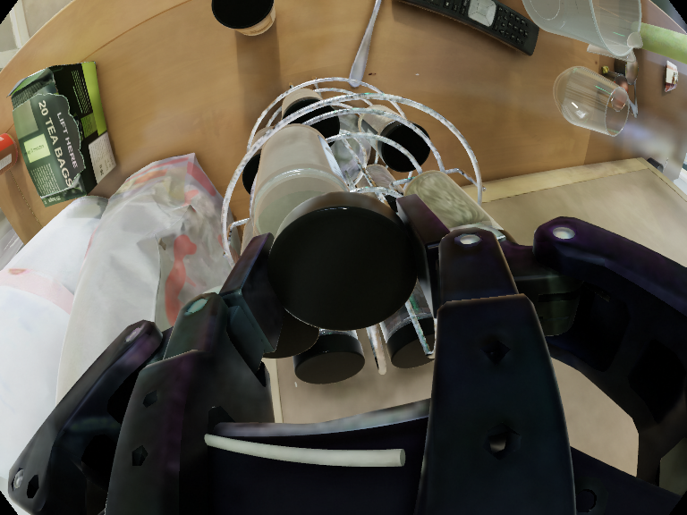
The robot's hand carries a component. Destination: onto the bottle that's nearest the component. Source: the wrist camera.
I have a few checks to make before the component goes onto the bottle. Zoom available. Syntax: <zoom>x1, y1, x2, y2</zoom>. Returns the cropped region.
<zoom>180, 110, 450, 380</zoom>
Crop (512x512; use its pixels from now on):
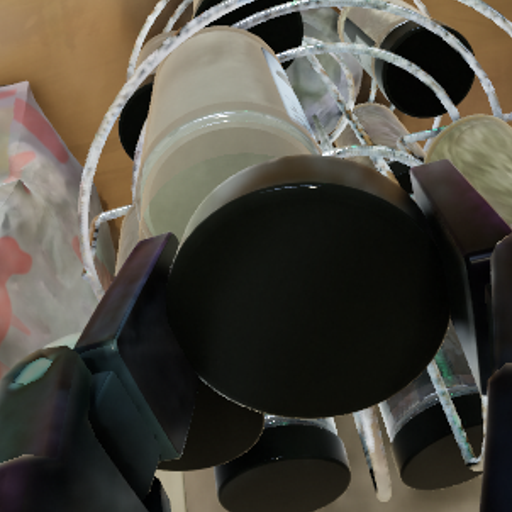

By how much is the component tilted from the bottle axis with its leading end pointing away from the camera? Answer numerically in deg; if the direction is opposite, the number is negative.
10

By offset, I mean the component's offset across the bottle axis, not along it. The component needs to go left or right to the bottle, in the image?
Left

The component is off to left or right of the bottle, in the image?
Right

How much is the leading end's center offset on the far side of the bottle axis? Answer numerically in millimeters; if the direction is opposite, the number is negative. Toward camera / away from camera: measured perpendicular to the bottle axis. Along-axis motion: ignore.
-0.2

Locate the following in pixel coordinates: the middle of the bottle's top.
[235, 206]

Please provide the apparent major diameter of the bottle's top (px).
196 px

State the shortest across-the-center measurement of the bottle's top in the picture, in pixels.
166 px

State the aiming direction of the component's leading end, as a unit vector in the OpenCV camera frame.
[-0.01, -0.54, 0.84]

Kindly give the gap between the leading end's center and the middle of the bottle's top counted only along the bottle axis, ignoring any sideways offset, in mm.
28.1 mm

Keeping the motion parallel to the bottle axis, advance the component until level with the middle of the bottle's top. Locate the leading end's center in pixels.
[283, 194]
